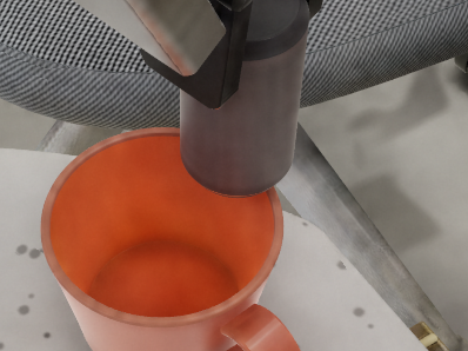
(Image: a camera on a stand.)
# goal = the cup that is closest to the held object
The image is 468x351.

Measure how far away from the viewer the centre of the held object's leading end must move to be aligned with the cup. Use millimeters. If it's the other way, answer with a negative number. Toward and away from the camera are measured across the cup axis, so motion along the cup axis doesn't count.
-18.3

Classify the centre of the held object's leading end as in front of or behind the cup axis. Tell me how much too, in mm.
18.3 mm behind

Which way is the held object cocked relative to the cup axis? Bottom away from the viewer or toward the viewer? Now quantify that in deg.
0 degrees
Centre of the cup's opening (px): (161, 219)
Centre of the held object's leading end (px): (236, 159)
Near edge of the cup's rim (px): (158, 316)
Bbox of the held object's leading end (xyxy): [186, 121, 286, 200]
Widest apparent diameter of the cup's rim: 225 px
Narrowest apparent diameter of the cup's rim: 182 px
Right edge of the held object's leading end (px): (286, 160)
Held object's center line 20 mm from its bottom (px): (239, 106)
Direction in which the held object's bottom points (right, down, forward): [0.02, 0.61, 0.79]

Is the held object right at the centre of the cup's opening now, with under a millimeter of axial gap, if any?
Yes
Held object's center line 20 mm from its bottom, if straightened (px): (238, 106)
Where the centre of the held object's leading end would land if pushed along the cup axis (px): (236, 160)
